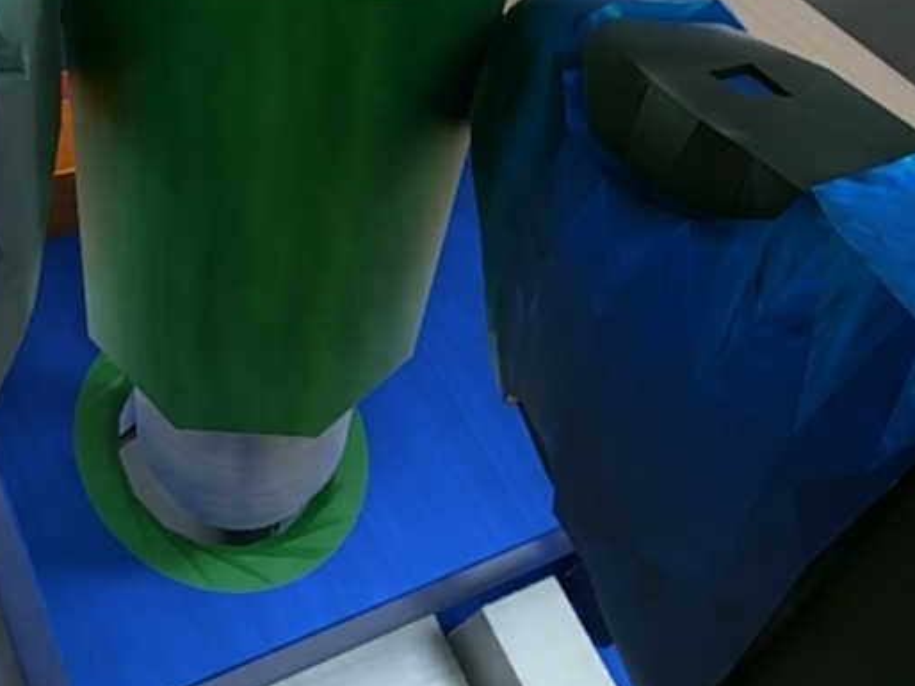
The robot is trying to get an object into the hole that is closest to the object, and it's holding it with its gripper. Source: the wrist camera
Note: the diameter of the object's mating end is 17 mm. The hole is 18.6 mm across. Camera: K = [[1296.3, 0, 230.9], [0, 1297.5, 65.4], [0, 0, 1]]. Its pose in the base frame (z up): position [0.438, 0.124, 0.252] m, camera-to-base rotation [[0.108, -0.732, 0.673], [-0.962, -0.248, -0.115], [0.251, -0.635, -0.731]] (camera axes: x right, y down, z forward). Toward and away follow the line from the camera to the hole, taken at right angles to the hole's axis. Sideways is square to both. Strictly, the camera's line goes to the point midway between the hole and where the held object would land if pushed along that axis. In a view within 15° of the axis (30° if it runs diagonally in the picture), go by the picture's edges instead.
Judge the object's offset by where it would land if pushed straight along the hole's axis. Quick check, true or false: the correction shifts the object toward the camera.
False
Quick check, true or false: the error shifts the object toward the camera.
True
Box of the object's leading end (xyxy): [149, 368, 328, 534]
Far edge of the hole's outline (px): (273,355)
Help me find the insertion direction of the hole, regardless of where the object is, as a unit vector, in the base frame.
[0.00, 0.00, -1.00]
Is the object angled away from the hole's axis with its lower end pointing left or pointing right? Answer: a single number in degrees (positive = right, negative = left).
+12
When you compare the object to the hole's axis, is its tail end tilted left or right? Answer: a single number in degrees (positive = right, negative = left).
-12
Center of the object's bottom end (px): (238,447)
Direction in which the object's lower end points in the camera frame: [-0.04, 0.68, 0.73]
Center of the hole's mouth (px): (224,437)
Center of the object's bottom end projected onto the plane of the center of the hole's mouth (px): (221,476)
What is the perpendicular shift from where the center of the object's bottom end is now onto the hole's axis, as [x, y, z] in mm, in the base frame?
[3.7, 0.1, 0.0]
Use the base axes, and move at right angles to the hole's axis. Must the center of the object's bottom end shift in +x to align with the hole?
Yes
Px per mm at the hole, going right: 11.3
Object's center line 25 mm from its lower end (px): (253,279)
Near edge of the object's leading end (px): (195,524)
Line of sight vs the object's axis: 27°
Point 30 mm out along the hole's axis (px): (327,260)
